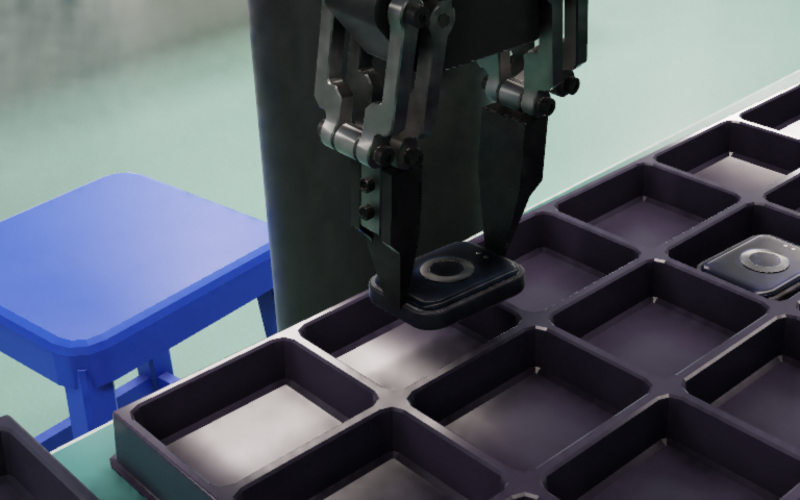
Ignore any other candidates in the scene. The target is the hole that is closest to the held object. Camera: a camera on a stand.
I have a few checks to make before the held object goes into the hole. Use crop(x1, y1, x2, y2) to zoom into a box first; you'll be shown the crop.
crop(210, 30, 680, 500)
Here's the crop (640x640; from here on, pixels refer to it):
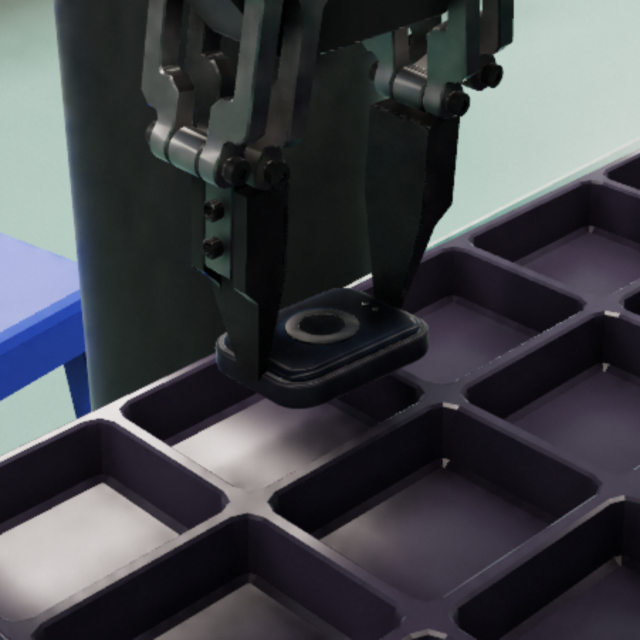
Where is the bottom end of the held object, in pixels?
(323, 359)
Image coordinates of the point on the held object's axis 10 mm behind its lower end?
(322, 326)
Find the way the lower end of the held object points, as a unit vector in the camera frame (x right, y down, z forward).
[0.04, 0.89, 0.44]
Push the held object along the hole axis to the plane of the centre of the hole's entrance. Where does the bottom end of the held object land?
(323, 406)
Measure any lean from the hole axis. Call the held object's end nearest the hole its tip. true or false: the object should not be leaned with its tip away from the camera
false
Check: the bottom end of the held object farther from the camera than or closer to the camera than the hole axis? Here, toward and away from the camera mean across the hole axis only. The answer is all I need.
Closer
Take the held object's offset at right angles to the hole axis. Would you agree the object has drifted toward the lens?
Yes
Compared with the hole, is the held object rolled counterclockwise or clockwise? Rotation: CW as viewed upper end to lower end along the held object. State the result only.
Clockwise
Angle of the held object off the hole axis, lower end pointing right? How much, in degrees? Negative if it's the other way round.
0.9
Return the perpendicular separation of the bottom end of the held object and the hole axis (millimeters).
14.4
